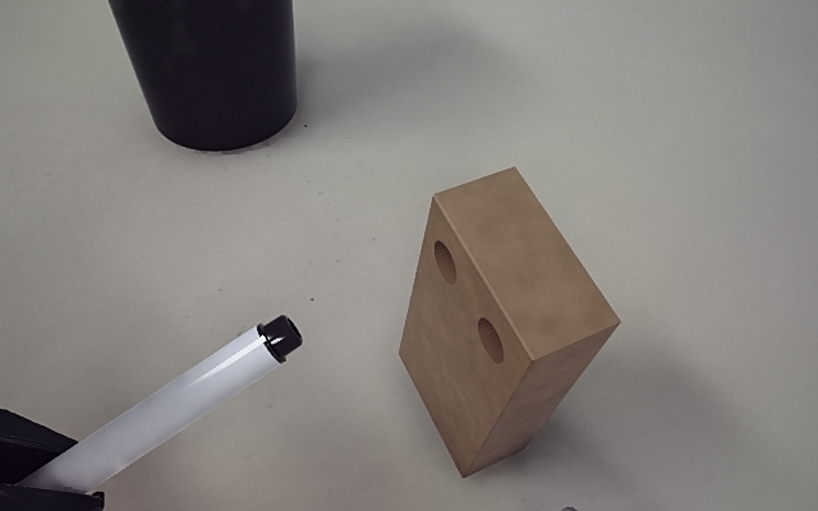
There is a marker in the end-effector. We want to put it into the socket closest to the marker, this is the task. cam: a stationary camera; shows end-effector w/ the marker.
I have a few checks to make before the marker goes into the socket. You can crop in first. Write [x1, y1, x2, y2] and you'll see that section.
[60, 11, 560, 511]
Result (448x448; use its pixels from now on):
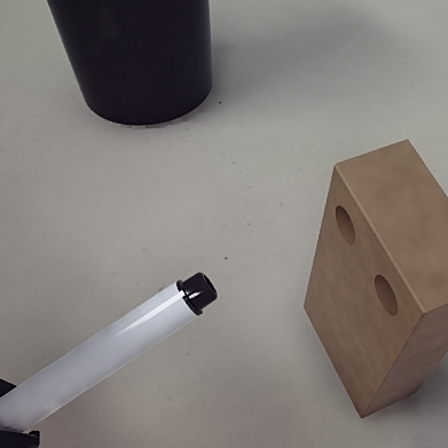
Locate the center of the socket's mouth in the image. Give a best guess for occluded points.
(345,225)
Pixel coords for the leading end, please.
(210,284)
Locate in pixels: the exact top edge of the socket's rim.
(337,205)
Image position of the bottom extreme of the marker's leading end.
(219,297)
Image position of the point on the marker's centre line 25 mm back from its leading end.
(115,346)
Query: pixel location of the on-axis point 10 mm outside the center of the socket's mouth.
(308,239)
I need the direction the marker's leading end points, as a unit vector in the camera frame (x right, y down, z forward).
[0.83, -0.55, 0.01]
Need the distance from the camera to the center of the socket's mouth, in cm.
16.5 cm
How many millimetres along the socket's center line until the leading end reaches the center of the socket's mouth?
36 mm
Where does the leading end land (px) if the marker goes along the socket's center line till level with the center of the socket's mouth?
(352,229)
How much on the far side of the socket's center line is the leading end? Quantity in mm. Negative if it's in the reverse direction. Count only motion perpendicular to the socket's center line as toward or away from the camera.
-3
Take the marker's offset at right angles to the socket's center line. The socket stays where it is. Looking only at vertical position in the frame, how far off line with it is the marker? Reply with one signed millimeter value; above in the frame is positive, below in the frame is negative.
-2 mm
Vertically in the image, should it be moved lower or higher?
Higher
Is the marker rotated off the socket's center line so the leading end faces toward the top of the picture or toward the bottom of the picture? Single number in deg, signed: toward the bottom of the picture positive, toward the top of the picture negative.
-13
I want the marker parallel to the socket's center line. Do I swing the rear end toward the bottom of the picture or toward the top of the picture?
up
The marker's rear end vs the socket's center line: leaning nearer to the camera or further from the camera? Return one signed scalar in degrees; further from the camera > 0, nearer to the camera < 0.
18
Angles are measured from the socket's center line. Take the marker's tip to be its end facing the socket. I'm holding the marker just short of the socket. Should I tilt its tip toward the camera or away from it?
Away from the camera.
